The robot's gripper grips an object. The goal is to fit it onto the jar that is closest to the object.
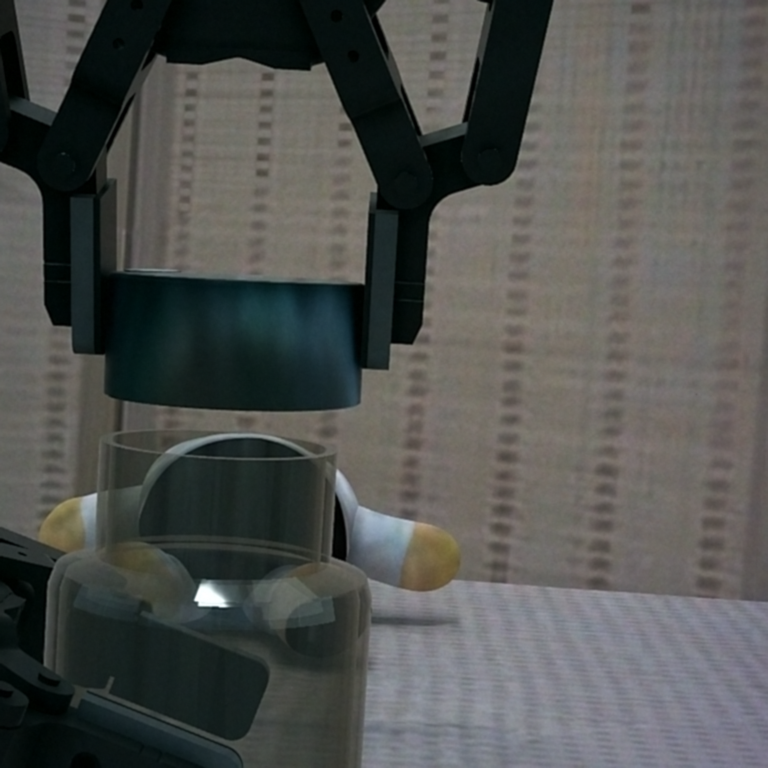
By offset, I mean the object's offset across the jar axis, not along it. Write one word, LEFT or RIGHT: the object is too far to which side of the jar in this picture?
RIGHT
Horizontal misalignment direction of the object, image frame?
right
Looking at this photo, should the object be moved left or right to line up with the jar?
It should be moved left.
